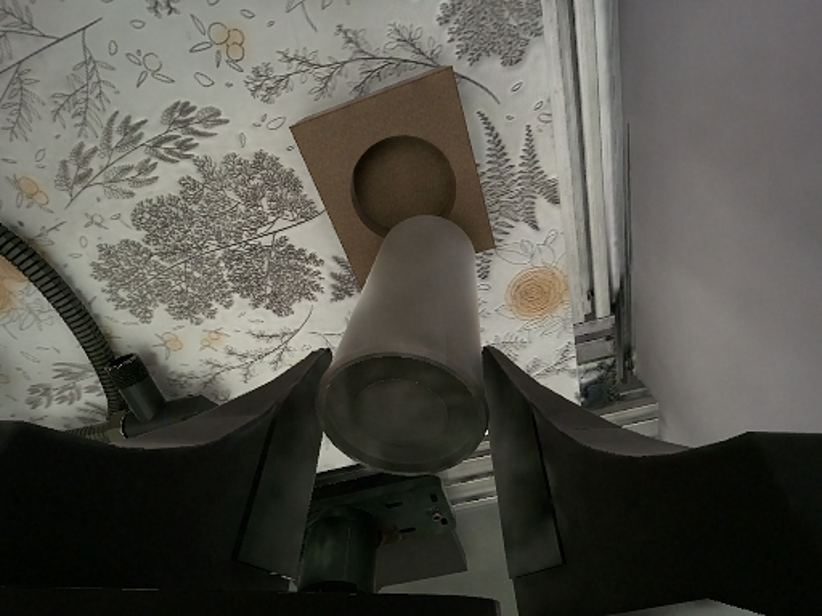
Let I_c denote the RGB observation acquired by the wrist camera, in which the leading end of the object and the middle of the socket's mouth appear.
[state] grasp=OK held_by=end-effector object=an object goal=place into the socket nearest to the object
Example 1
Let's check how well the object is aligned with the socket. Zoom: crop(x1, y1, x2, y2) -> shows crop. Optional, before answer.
crop(230, 10, 720, 500)
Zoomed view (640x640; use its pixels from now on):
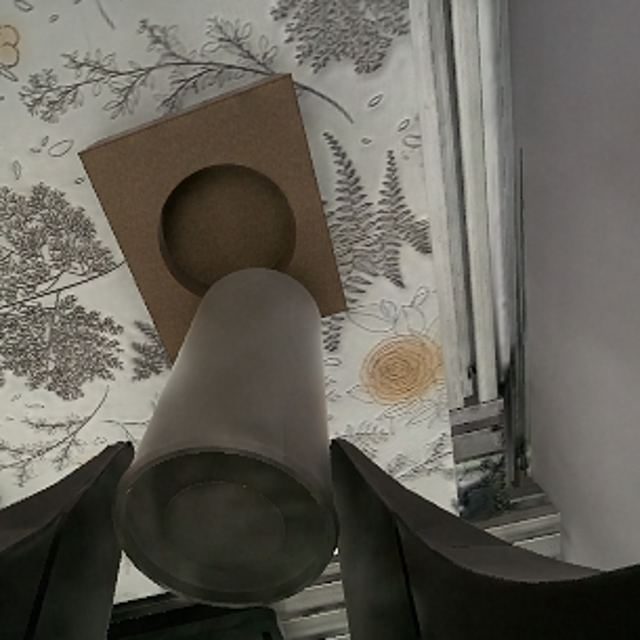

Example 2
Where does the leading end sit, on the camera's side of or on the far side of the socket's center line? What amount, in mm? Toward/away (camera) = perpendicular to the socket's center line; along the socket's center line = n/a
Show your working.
Leading end at x=258, y=326, socket at x=227, y=237
Gap along the axis ≈ 7.3 mm
Pushed straight in, it lands at x=257, y=319
Its miss has a component of 84.7 px away from the camera
Scale that way ≈ 2.41 px/mm
Offset = 84.7 / 2.41 = 35.1 mm
Final answer: Far side, 35.1 mm

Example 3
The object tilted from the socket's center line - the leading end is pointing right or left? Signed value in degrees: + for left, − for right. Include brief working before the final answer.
Leading end at x=258, y=326
50 mm back along its center line: x=247, y=390
If it were straight, that would be at x=268, y=390
The difference has a component of 21.2 px left
At about 3.1 px/mm, that's 21.2 / 3.1 = 6.8 mm
Its tail end leans asin(6.8 / 50) = 8° that way, so its leading end points right
Final answer: -8

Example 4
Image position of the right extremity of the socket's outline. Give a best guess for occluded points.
x=296, y=228

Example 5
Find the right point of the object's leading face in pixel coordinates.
x=320, y=322

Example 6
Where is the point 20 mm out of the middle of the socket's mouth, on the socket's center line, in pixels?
x=228, y=253

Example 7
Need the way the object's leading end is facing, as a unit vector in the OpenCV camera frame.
[0.10, -0.51, 0.85]

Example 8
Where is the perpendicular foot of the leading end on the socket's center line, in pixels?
x=227, y=243

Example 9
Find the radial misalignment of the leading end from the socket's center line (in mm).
36.0 mm
